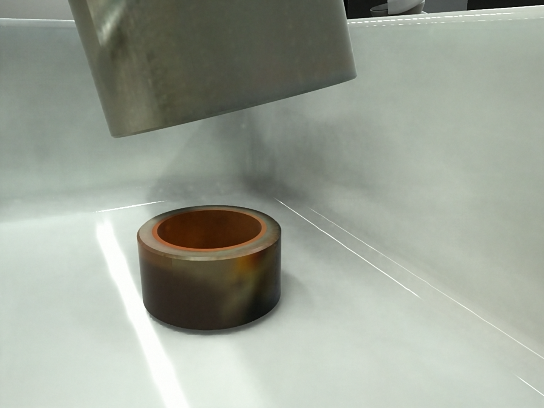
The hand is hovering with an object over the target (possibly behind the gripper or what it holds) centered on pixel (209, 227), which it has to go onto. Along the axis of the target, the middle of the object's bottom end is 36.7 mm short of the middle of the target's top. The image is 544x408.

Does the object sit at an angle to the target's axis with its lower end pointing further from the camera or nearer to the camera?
Nearer

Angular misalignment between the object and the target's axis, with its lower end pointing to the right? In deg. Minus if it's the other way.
13

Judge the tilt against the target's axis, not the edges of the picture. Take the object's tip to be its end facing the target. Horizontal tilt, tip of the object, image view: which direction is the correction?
Left

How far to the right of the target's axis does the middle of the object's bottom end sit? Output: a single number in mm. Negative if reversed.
11

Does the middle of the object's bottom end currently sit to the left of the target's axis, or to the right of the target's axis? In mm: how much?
Right, 11 mm

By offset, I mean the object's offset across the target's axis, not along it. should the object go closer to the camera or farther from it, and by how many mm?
closer to the camera, 22 mm

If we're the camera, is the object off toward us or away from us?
away from us
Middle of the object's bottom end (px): (236, 106)
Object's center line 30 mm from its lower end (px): (214, 18)
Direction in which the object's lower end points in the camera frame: [0.23, 0.94, 0.23]
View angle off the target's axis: 69 deg
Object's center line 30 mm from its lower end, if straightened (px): (234, 15)
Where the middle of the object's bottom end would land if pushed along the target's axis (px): (238, 205)
